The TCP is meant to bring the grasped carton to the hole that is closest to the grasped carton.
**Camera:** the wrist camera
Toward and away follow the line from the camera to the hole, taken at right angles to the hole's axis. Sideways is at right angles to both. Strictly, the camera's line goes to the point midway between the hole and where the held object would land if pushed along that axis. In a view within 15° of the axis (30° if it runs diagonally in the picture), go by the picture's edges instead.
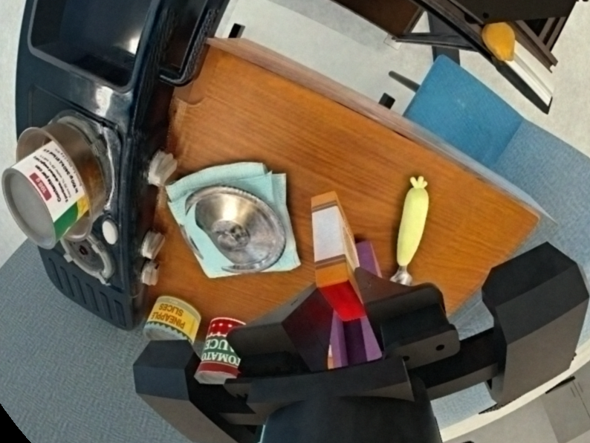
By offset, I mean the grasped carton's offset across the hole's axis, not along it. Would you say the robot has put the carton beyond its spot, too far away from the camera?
Yes

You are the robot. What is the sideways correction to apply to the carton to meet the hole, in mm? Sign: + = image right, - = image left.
-20.4 mm

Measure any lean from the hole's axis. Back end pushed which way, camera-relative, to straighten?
Toward the camera.

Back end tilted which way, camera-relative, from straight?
Away from the camera.

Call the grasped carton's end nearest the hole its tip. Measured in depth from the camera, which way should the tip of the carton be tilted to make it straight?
Away from the camera
